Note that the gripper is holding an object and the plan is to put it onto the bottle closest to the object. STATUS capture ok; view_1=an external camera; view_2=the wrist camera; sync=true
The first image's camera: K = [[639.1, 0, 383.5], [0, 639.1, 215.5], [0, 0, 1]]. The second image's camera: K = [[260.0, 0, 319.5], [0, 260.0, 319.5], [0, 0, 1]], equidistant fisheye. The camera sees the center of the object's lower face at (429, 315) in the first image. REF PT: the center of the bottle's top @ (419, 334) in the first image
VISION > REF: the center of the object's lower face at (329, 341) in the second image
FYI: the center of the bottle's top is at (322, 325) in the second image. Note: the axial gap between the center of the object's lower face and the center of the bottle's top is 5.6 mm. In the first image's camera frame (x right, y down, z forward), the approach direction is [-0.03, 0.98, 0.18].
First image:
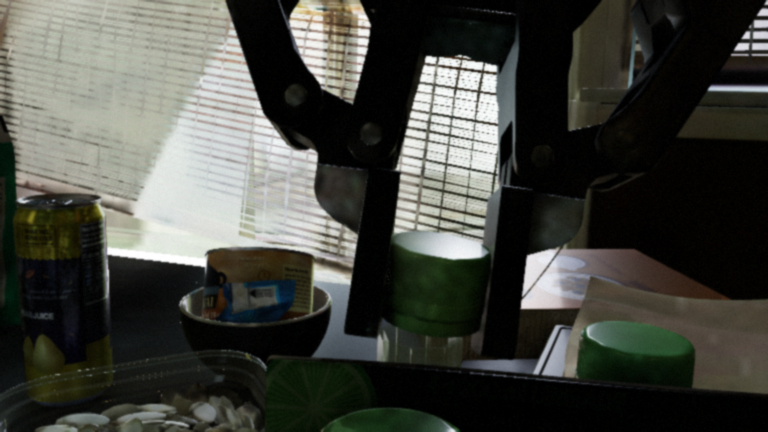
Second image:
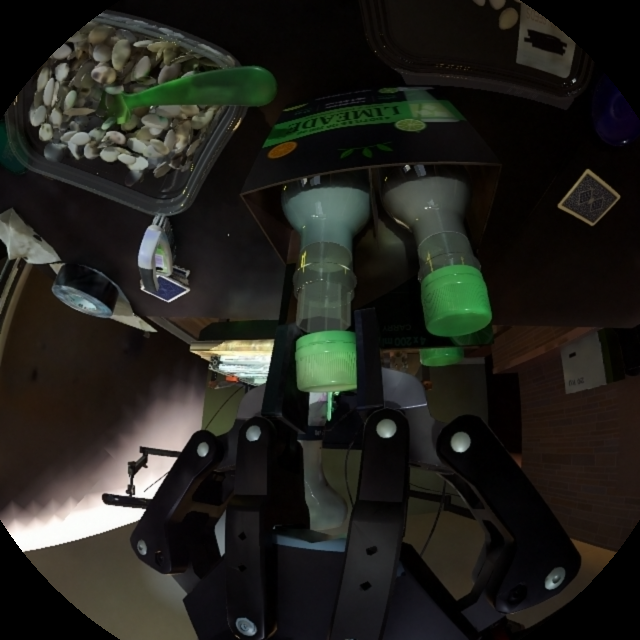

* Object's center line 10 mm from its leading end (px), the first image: (435, 276)
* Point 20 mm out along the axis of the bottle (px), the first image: (423, 254)
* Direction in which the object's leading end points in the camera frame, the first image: [-0.12, 0.97, 0.22]
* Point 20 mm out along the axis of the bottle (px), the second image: (320, 378)
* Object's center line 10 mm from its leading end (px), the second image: (331, 367)
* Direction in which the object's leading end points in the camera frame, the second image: [-0.05, -0.93, 0.37]
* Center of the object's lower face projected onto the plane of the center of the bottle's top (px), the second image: (330, 327)
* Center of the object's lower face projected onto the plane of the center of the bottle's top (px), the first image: (428, 338)
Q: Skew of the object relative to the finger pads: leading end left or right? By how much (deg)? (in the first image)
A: 0 deg
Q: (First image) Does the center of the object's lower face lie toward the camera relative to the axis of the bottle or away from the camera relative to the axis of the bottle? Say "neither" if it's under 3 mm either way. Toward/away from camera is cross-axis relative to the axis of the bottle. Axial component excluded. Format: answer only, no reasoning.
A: neither
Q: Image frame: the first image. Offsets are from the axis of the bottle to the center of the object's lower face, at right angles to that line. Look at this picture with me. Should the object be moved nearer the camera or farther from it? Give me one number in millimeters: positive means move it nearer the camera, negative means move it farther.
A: -2.3 mm
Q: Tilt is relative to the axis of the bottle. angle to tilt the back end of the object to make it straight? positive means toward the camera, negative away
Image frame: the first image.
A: -2°
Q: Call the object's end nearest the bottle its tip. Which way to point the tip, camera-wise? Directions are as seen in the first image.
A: Toward the camera.
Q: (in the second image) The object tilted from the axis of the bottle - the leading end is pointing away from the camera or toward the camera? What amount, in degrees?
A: 1 deg toward
